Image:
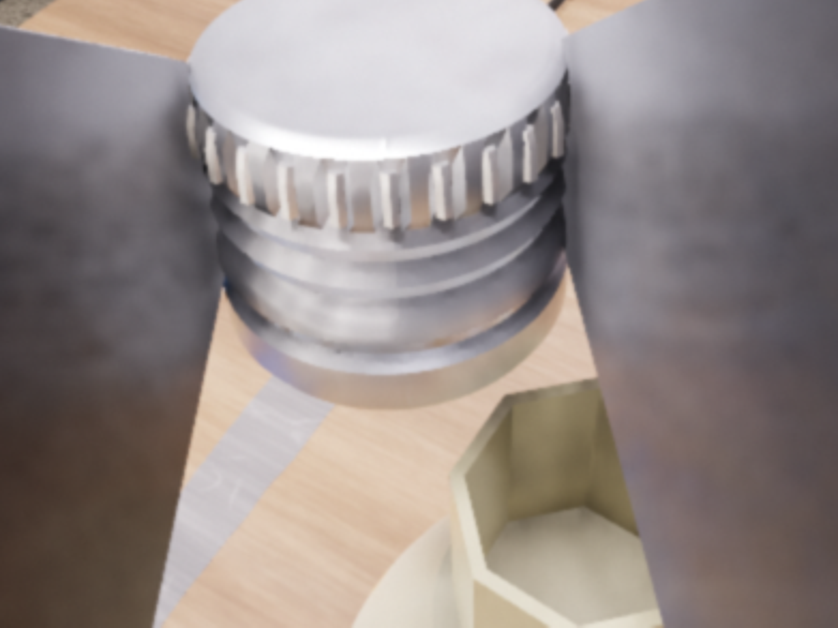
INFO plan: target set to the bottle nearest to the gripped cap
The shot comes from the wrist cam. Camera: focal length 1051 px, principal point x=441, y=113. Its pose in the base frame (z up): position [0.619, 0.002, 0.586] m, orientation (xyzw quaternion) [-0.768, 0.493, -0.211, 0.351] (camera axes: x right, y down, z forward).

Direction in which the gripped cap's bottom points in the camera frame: [0.04, 0.83, 0.56]
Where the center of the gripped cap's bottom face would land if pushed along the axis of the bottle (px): x=404, y=367
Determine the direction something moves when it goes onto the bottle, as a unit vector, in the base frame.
[0.00, 0.00, -1.00]
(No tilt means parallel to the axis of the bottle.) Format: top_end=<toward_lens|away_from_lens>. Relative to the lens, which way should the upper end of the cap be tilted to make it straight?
top_end=toward_lens
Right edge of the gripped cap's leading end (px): x=564, y=287
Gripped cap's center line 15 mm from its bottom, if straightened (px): x=390, y=179
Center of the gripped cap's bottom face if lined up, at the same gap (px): x=602, y=417
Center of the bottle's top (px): x=590, y=497
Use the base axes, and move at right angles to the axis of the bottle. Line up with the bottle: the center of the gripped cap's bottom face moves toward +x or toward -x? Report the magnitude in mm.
5.9 mm -x
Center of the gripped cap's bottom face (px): x=398, y=285
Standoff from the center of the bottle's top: 14.0 mm
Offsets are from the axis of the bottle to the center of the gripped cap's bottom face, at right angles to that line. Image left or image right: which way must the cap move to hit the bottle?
Image right
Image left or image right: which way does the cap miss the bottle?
Image left
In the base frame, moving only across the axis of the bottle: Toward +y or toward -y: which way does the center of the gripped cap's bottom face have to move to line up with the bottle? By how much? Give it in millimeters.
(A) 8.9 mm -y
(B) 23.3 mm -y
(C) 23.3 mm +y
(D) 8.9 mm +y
B
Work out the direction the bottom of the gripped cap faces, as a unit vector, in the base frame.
[-0.11, -0.07, -0.99]
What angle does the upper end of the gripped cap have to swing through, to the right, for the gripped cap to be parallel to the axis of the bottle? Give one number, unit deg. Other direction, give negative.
1
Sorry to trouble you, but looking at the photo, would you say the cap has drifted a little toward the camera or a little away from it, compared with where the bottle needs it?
away
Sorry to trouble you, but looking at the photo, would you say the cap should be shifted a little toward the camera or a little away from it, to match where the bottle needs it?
toward
